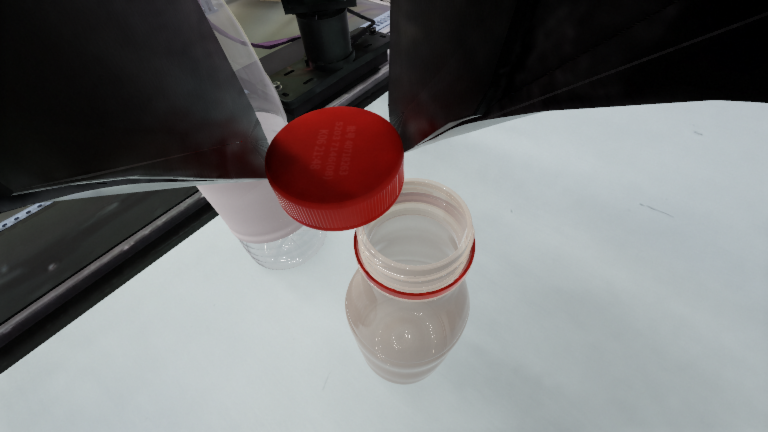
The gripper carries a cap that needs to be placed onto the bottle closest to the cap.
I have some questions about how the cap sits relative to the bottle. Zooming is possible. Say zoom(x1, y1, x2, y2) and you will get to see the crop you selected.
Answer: zoom(180, 0, 590, 410)
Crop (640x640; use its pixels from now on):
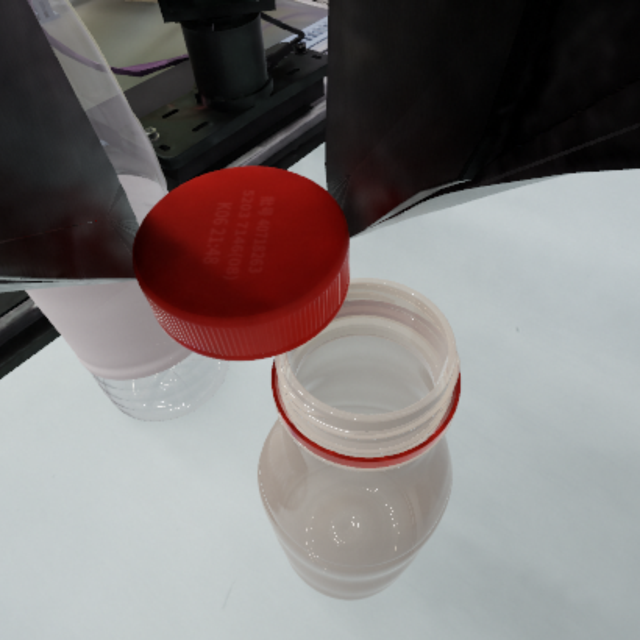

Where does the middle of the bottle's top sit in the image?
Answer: [366, 341]

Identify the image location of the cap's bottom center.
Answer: [250, 275]

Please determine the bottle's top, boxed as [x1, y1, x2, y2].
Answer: [280, 277, 456, 420]

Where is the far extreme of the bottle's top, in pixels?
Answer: [354, 276]

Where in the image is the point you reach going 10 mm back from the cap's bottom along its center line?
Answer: [241, 239]

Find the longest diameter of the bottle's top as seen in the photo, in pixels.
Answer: 177 px

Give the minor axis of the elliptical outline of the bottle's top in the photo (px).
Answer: 143 px

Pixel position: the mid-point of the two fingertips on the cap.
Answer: [248, 270]

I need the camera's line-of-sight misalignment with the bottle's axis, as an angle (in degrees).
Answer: 36°

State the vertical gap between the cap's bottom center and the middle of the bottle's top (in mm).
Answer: 6 mm

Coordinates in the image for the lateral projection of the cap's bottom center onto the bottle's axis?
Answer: [368, 321]

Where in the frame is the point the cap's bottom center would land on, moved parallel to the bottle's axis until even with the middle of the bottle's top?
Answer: [255, 295]

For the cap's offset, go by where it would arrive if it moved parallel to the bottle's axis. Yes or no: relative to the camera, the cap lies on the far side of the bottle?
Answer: Yes

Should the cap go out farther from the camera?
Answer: No

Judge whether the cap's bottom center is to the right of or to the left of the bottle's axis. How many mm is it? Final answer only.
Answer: left, 22 mm

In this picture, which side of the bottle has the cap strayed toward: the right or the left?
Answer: It has strayed toward the left.

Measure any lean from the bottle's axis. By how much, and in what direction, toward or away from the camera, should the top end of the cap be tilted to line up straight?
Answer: 3° away from the camera
